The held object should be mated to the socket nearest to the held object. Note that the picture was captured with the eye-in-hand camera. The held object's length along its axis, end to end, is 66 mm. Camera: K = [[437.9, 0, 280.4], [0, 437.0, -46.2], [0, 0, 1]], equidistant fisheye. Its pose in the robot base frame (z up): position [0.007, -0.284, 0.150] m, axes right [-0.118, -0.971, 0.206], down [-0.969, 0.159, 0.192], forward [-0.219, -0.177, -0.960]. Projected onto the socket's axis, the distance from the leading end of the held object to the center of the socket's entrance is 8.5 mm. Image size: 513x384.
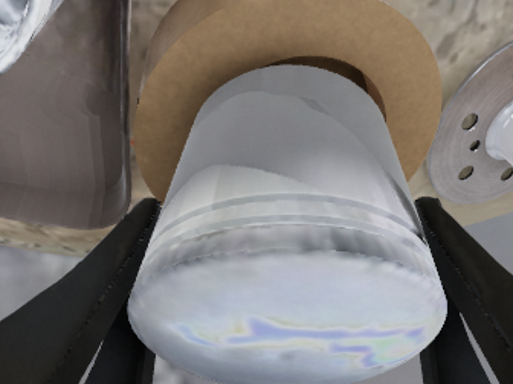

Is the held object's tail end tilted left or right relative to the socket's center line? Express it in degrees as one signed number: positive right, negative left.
-12.0

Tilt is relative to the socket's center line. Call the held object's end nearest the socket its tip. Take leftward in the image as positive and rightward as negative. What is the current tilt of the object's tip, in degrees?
-12.0°

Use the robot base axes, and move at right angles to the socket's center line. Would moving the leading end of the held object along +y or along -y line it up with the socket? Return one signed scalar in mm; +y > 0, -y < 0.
-5

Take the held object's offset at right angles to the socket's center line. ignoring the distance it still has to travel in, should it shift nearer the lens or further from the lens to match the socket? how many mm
further from the lens, 4 mm

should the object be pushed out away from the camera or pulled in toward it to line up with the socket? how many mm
pushed out away from the camera, 4 mm

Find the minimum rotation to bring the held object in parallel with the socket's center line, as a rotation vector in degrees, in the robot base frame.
[12, 0, 0]

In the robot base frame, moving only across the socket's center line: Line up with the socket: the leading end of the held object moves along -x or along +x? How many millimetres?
4 mm -x

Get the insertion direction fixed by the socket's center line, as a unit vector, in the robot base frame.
[0.00, 0.00, -1.00]

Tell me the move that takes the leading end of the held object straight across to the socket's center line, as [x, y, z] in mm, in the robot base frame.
[-3.6, -4.8, 0.0]

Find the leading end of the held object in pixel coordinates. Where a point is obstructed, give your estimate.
(289, 153)

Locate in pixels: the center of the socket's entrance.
(299, 142)

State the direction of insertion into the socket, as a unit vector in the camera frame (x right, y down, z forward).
[-0.21, -0.19, 0.96]

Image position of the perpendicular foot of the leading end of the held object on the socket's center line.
(306, 158)

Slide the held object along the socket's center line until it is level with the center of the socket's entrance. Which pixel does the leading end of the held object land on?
(283, 137)

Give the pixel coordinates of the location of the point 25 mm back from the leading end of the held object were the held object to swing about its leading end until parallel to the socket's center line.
(312, 211)
